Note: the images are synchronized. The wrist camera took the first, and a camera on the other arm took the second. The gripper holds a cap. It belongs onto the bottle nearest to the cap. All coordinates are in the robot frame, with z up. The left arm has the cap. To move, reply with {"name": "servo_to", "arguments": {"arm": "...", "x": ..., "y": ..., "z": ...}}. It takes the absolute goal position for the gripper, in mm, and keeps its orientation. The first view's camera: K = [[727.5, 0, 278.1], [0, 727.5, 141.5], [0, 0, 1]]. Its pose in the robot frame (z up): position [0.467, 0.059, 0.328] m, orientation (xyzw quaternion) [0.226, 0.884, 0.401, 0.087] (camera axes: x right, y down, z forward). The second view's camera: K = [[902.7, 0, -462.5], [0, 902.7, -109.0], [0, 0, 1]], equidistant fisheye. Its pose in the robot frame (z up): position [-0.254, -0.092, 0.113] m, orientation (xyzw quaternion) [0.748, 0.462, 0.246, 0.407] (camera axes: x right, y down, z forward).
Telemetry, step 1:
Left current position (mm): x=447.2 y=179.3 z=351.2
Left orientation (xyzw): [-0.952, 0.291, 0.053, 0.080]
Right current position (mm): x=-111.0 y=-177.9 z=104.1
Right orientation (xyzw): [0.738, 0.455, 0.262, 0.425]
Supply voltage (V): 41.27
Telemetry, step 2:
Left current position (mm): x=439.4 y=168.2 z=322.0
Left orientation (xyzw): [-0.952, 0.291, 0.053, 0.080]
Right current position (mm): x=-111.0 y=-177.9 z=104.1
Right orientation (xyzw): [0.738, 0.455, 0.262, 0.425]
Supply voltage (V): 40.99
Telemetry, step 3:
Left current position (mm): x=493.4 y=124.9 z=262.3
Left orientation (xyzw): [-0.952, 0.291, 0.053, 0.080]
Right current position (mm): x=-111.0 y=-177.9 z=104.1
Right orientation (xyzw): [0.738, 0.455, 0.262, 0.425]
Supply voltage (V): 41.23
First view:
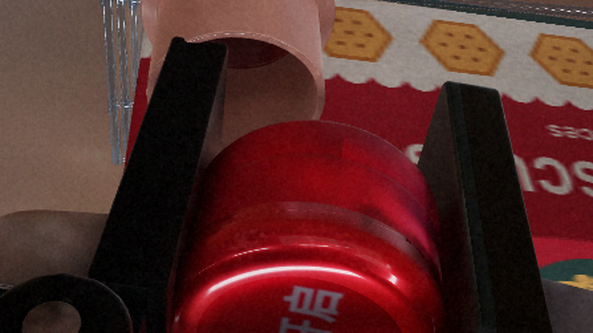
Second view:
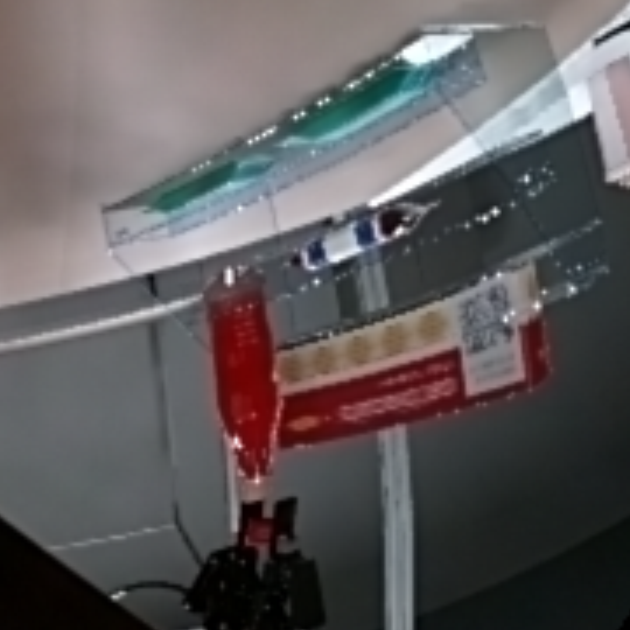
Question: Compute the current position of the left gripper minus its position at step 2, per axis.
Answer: x=54.0 y=-43.3 z=-59.7
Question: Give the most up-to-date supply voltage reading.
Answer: 41.23 V
